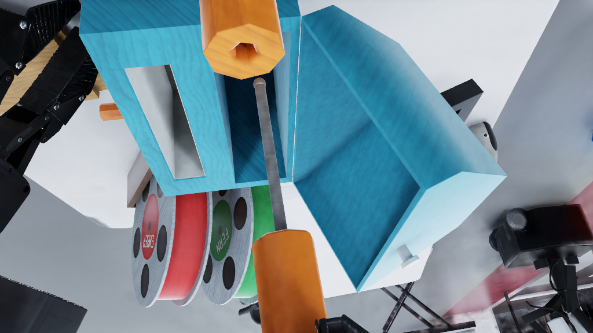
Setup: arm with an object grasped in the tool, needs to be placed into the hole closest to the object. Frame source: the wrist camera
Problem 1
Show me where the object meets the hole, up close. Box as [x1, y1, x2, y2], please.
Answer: [180, 10, 340, 170]
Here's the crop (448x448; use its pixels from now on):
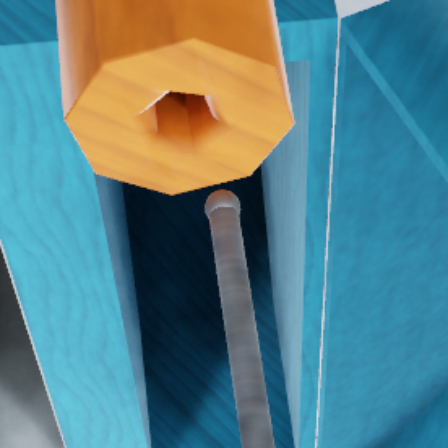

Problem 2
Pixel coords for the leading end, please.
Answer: (220, 193)

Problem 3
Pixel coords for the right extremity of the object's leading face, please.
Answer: (237, 191)

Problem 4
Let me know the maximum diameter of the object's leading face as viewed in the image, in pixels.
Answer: 35 px

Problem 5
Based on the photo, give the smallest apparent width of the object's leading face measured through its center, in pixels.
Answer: 21 px

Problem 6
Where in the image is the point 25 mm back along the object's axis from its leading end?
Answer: (252, 406)

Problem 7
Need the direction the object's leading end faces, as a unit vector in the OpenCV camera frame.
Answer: [-0.15, -0.88, 0.45]

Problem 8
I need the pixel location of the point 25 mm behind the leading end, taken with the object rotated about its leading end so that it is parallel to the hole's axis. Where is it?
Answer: (249, 406)

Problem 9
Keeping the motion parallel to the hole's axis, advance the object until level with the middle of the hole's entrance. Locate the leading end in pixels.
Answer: (212, 136)

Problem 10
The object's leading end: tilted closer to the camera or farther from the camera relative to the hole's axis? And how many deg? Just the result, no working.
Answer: 0°

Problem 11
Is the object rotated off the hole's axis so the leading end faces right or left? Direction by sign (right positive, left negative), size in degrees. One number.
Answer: -1

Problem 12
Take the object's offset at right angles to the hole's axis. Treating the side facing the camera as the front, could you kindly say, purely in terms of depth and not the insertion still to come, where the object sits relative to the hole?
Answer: Behind it
